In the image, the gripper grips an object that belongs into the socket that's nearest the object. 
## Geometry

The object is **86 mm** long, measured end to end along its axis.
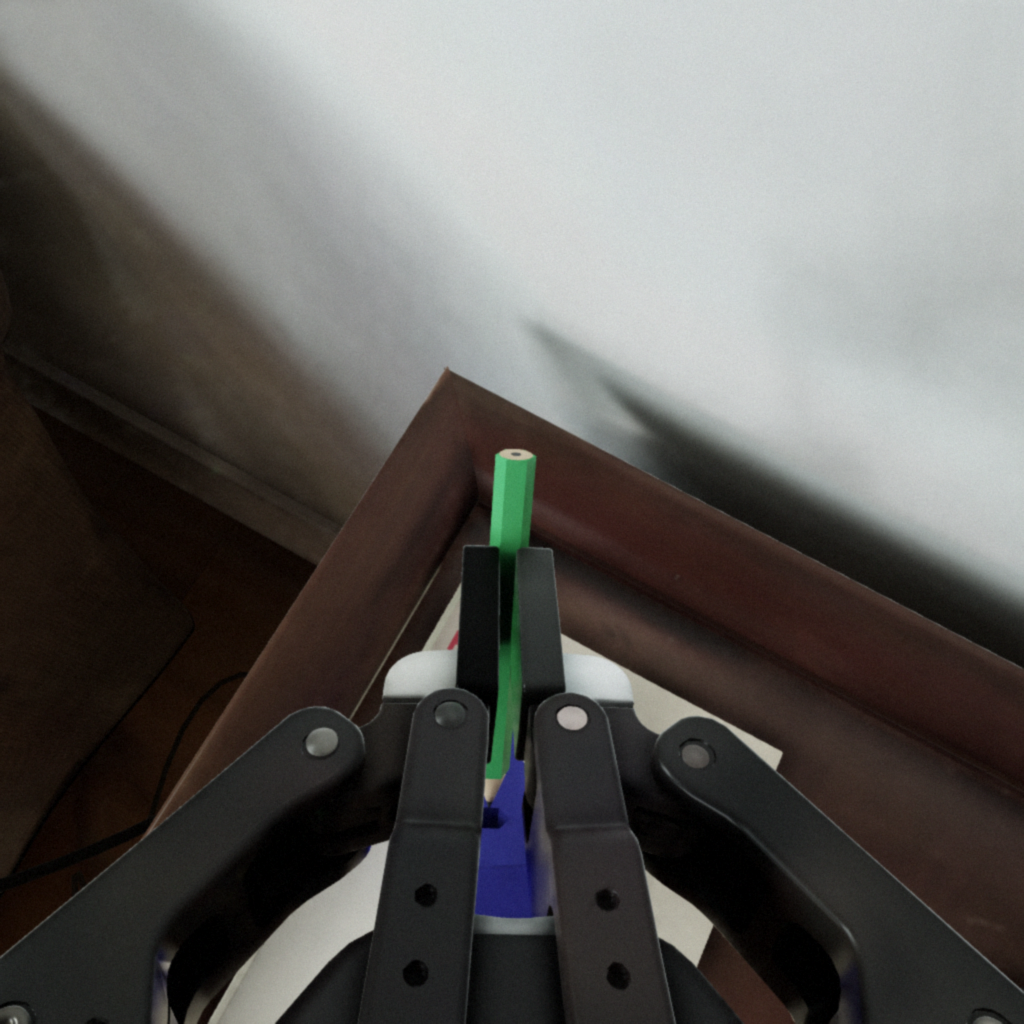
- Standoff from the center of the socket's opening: 0.2 cm
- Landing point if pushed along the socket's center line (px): [488, 817]
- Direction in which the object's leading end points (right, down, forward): [-0.07, 0.92, 0.38]
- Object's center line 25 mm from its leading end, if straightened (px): [495, 709]
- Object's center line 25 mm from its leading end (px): [495, 718]
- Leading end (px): [488, 807]
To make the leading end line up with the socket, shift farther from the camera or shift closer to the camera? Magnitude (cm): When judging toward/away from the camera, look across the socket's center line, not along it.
0.0 cm
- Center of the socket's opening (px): [489, 817]
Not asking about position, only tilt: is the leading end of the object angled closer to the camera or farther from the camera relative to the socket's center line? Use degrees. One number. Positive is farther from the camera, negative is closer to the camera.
8
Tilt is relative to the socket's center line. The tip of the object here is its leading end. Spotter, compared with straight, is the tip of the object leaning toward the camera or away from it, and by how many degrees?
Away from the camera, 8°
